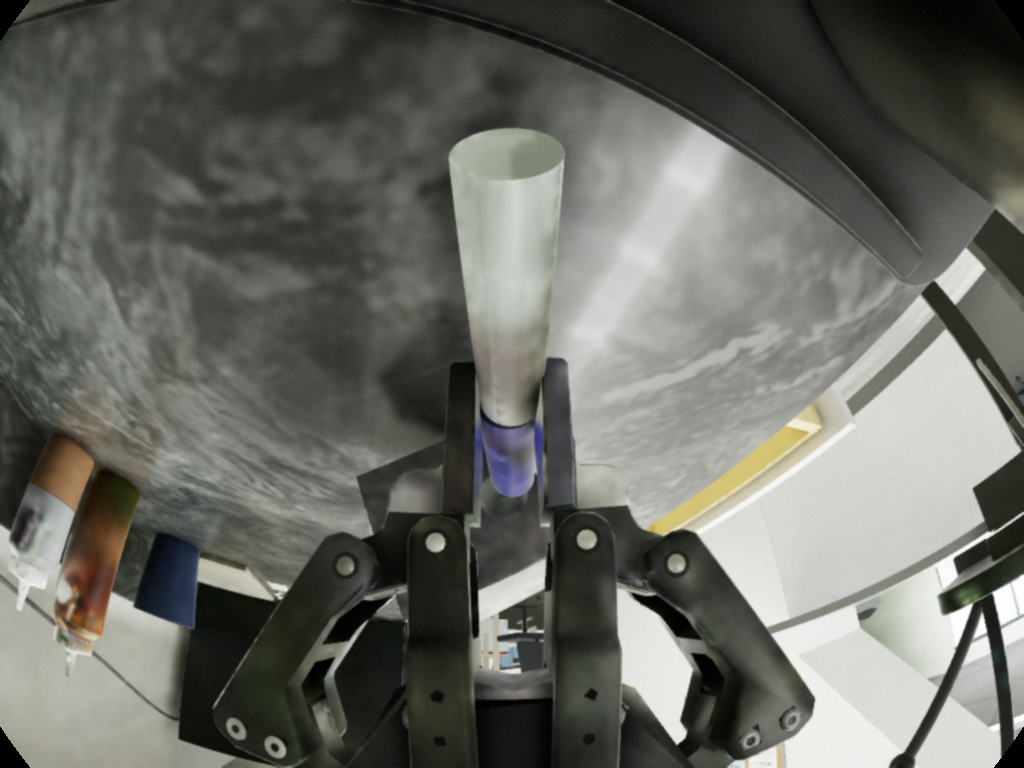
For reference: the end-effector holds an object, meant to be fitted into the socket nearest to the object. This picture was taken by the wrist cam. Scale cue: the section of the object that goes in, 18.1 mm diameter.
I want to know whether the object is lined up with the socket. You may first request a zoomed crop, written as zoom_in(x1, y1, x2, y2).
zoom_in(400, 330, 650, 580)
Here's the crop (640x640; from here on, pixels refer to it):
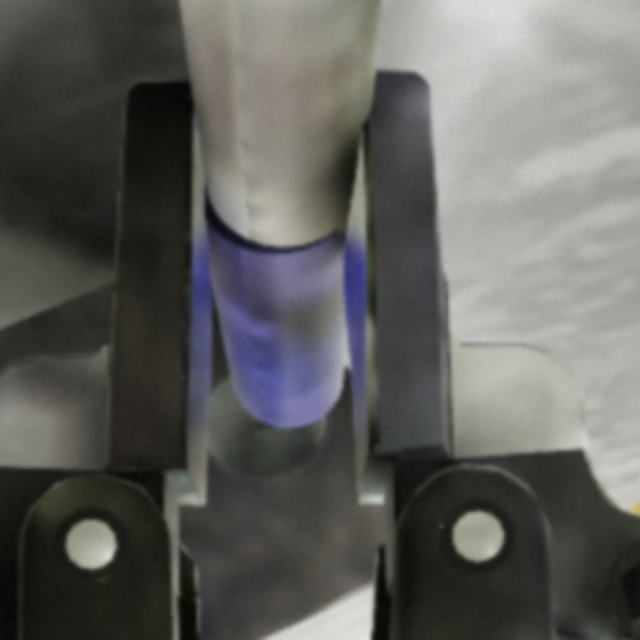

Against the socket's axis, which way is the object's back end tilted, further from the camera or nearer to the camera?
Nearer

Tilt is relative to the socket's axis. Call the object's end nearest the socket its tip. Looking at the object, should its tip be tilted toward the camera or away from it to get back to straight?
toward

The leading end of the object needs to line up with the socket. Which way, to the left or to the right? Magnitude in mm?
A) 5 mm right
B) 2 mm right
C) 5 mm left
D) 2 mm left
C

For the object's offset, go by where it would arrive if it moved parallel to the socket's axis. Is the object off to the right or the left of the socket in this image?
The right

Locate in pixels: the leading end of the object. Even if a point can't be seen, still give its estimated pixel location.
(287, 374)

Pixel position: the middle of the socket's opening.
(263, 421)

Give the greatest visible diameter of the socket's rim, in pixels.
124

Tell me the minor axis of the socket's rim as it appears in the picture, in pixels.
110

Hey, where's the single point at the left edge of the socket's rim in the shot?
(202, 431)

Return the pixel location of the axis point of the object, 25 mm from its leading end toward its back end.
(280, 316)

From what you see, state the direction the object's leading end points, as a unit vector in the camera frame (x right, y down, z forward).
[0.04, 0.52, 0.85]

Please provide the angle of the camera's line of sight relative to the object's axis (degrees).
19

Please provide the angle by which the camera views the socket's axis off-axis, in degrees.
26

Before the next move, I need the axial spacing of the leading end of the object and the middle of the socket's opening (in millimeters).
16

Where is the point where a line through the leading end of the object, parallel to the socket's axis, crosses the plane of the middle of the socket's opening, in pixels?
(293, 416)

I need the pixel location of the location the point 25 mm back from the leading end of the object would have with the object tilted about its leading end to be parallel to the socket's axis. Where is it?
(276, 291)
